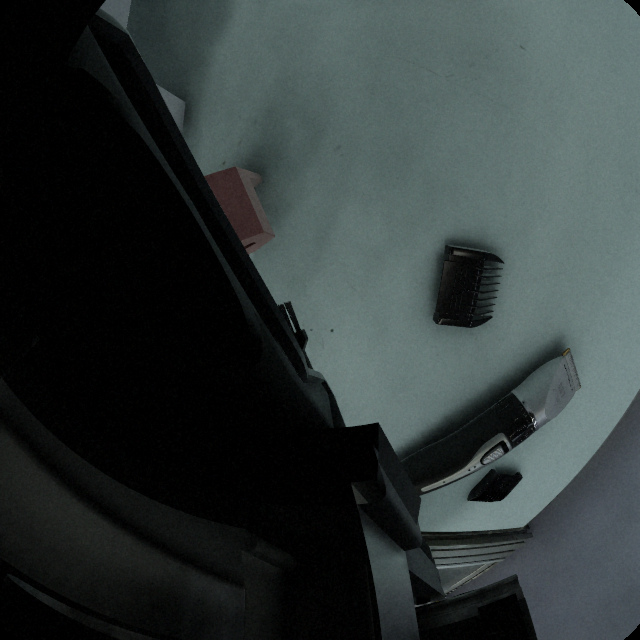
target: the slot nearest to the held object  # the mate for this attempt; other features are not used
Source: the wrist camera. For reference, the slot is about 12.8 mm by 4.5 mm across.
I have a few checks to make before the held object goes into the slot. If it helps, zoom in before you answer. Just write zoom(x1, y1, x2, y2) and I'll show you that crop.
zoom(180, 180, 330, 330)
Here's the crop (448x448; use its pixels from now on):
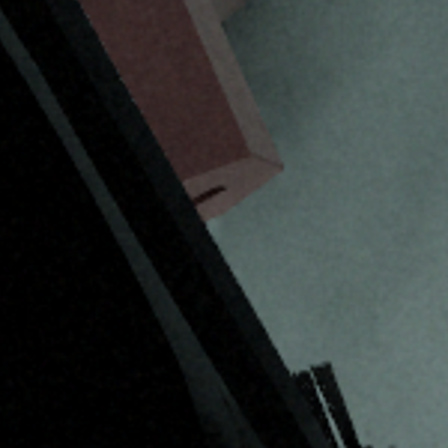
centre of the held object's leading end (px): (289, 374)
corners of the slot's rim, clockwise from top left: (143, 226), (218, 185), (228, 188), (155, 227)
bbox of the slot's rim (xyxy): [143, 185, 228, 227]
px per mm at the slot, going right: 7.0
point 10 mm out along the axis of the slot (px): (212, 269)
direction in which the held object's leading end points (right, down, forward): [-0.39, -0.92, 0.01]
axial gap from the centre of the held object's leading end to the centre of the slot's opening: 28 mm
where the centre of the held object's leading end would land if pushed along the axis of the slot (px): (204, 181)
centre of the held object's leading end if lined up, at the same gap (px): (264, 387)
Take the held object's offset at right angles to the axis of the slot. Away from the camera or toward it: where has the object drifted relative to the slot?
Toward it
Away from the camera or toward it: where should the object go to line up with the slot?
Away from it
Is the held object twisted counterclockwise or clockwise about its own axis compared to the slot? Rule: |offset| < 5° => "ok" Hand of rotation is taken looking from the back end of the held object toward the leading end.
counterclockwise
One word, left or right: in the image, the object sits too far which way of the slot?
right
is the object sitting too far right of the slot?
yes
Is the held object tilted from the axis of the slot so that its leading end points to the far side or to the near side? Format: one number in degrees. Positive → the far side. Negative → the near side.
+5
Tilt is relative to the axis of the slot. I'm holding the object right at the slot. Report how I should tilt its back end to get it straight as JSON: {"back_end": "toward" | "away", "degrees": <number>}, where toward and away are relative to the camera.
{"back_end": "away", "degrees": 5}
